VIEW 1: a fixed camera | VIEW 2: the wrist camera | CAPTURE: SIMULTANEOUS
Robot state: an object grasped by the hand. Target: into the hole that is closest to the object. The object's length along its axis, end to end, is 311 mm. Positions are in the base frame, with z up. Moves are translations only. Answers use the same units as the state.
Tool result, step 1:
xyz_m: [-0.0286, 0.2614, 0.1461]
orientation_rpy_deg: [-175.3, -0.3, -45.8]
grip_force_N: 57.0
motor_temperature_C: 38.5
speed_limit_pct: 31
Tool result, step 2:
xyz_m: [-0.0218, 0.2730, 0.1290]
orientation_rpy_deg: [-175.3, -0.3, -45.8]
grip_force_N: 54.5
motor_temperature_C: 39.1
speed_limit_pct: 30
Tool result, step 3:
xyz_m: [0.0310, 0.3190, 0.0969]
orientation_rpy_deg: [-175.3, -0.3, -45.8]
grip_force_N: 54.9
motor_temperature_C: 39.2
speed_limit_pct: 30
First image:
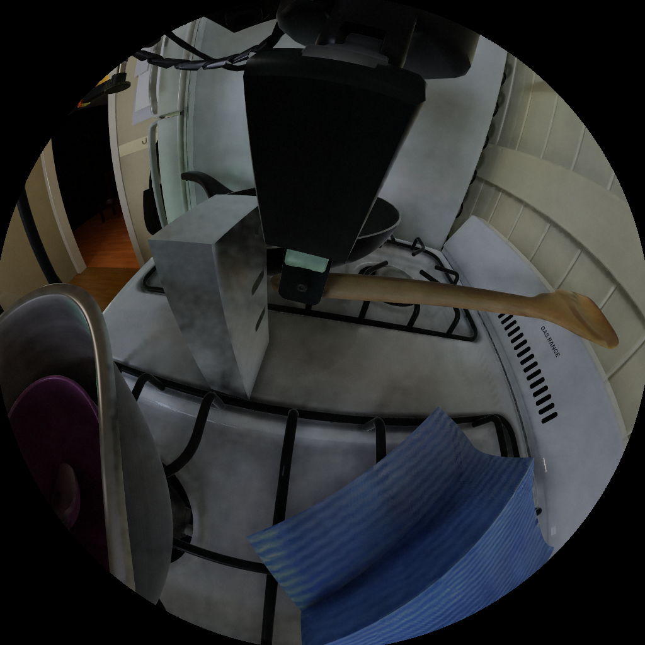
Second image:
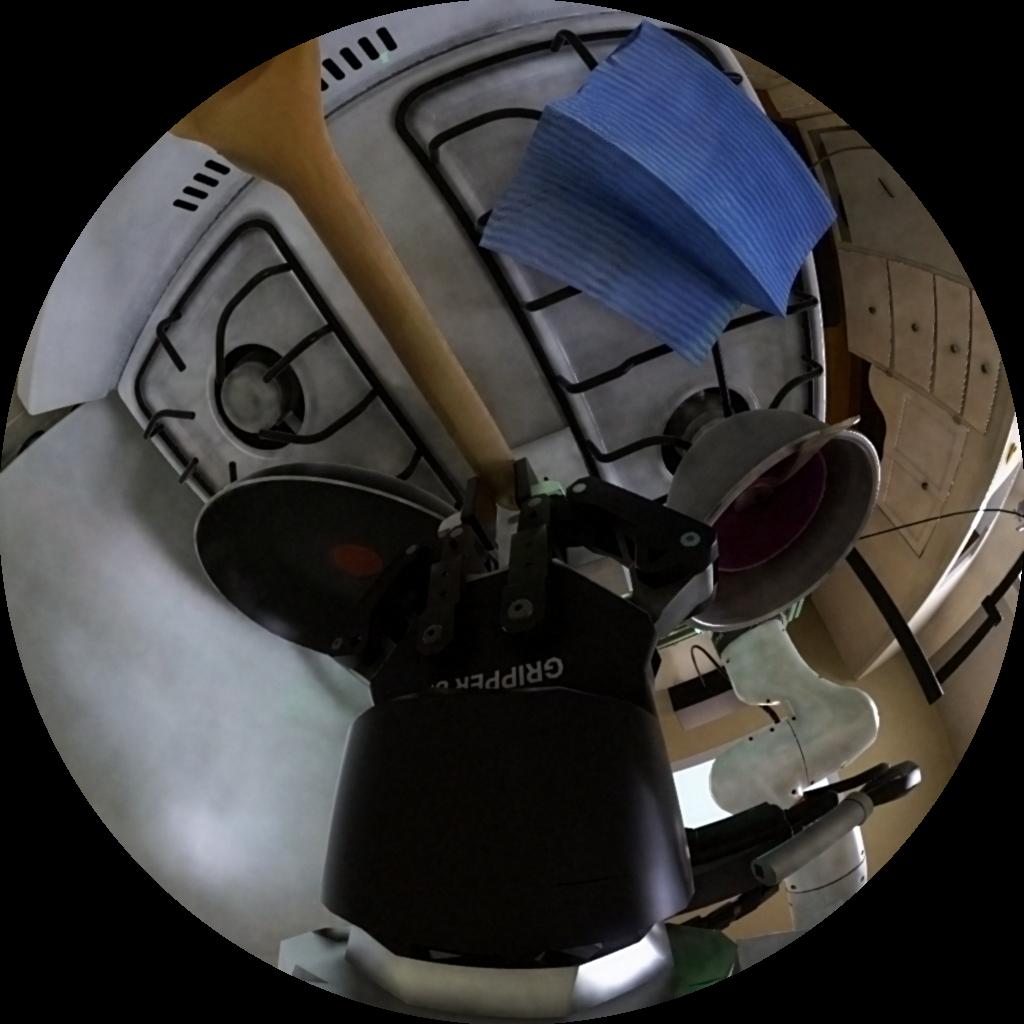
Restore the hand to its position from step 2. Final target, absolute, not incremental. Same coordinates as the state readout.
[-0.0218, 0.2730, 0.1290]
